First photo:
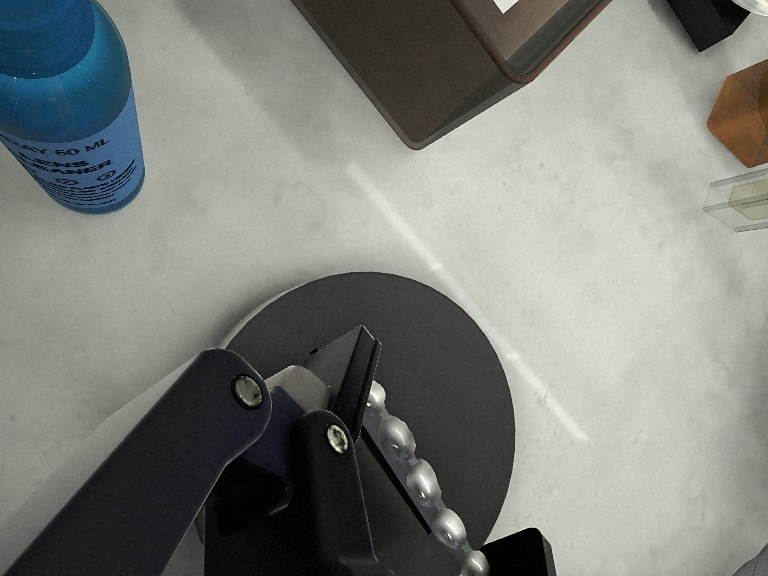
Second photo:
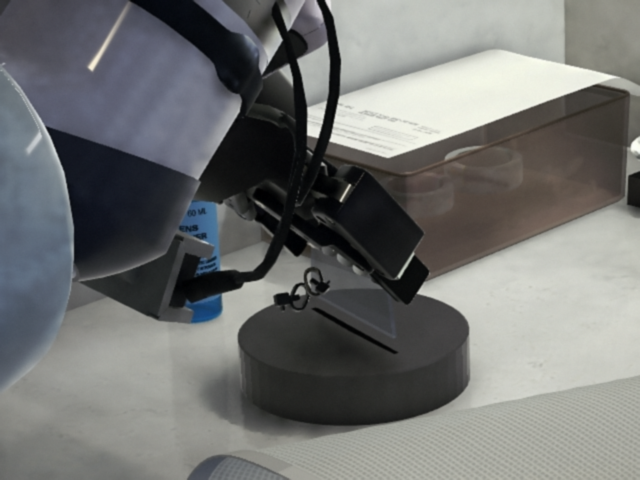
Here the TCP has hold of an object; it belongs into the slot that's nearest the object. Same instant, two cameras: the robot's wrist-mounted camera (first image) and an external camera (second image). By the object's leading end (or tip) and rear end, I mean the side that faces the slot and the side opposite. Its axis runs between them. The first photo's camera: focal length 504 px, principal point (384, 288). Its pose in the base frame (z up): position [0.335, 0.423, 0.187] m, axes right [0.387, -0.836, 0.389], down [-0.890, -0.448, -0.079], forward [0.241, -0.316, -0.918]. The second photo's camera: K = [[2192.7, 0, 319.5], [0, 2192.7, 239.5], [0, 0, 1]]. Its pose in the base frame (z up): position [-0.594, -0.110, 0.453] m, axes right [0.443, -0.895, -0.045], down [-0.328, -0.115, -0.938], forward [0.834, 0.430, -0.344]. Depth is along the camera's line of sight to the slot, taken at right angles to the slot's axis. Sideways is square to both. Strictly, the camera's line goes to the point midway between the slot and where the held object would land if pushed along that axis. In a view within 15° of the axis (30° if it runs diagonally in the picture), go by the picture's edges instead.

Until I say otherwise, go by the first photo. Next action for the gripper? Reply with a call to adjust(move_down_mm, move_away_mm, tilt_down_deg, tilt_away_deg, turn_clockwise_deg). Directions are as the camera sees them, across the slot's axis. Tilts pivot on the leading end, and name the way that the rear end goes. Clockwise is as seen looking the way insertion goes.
adjust(0.4, 0.3, -4, 1, 0)
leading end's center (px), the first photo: (382, 448)
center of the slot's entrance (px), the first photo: (373, 444)
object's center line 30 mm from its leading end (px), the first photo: (420, 478)
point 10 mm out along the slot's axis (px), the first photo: (385, 451)
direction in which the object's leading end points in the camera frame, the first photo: [-0.34, 0.03, 0.94]
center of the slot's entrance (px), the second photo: (353, 330)
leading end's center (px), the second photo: (352, 315)
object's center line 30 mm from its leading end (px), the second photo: (346, 261)
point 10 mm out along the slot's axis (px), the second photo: (352, 312)
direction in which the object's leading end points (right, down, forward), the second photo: [0.10, 0.92, 0.39]
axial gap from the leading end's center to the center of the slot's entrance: 7.9 mm
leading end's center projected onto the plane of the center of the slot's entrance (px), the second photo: (353, 329)
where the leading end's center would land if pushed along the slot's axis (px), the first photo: (373, 443)
